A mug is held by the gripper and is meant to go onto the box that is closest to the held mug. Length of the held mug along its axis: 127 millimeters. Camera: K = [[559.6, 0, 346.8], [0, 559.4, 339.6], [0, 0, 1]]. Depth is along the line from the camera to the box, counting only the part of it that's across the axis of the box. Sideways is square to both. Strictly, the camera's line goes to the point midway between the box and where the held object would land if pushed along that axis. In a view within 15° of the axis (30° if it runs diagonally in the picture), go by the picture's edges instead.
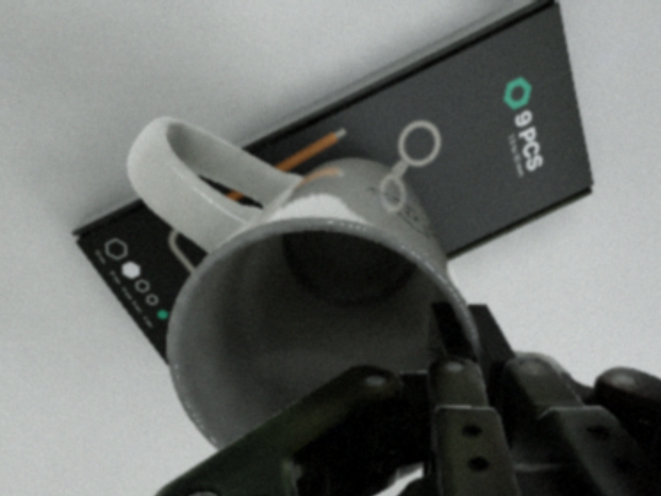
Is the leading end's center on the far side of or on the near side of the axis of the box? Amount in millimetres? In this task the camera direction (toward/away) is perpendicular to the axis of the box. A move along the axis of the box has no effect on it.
4.2 mm to the far side
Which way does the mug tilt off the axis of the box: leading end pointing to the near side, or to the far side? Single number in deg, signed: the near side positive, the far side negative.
-9
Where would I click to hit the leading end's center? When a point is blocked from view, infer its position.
(353, 235)
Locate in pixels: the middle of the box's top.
(349, 212)
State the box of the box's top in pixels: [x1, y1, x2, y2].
[73, 0, 594, 382]
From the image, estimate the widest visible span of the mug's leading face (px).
149
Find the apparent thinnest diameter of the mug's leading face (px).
145
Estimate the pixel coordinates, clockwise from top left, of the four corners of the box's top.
(73, 241), (561, 0), (594, 185), (178, 382)
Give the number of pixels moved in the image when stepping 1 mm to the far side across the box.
2.0
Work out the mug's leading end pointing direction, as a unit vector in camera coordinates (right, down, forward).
[0.08, -0.46, 0.89]
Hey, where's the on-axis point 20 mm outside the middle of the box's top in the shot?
(356, 224)
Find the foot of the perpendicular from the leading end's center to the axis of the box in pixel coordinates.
(355, 223)
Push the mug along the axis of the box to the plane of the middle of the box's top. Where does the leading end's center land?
(346, 223)
